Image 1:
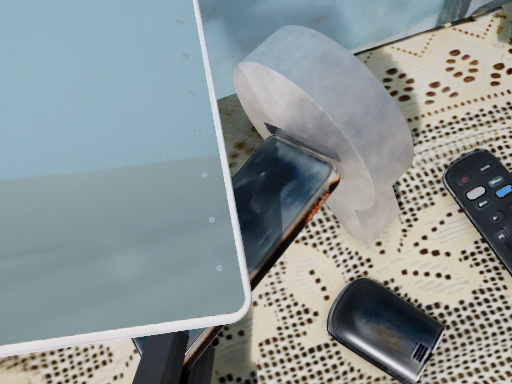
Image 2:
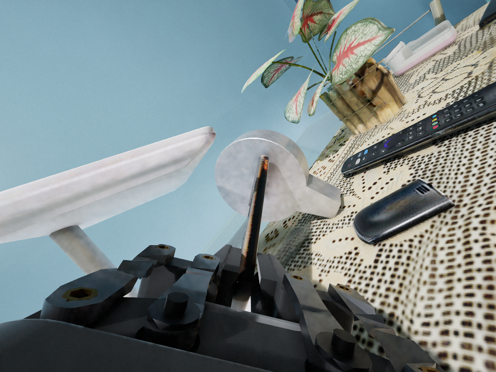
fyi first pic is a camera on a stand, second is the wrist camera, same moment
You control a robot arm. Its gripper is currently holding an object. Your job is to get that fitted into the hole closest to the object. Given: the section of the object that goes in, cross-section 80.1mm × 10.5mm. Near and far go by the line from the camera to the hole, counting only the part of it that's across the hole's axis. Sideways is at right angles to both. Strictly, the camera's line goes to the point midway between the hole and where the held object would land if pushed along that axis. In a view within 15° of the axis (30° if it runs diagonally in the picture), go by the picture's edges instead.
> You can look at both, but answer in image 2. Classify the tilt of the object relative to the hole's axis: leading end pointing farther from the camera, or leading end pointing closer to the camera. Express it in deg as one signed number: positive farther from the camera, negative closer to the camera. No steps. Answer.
-1
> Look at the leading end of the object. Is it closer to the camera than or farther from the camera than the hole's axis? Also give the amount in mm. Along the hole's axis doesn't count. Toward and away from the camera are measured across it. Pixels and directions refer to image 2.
10.7 mm closer
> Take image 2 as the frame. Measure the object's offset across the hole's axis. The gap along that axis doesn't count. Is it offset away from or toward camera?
Toward
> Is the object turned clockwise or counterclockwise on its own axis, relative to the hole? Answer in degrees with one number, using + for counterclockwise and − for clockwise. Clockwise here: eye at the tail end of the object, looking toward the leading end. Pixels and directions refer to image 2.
0
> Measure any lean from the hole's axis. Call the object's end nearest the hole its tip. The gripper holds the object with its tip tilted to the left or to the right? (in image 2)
The tip is tilted to the left.
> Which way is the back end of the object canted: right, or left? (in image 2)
It's canted right.
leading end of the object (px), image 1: (306, 150)
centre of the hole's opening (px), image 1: (299, 140)
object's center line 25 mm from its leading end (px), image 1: (282, 180)
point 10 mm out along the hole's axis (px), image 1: (289, 150)
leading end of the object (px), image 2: (259, 179)
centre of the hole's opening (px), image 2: (257, 184)
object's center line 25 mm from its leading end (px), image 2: (257, 191)
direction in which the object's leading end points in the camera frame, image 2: [0.15, -0.59, 0.79]
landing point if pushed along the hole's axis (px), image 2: (260, 178)
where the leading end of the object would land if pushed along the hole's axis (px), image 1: (310, 146)
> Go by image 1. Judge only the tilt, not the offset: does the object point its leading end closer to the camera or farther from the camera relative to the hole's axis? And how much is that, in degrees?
10° closer
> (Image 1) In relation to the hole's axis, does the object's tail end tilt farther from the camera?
yes
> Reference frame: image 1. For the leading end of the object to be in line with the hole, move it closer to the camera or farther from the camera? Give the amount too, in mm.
7.3 mm farther
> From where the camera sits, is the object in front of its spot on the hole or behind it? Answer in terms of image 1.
in front
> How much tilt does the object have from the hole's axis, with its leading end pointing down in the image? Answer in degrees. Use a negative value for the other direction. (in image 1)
-7
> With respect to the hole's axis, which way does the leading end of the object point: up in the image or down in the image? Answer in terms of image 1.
up
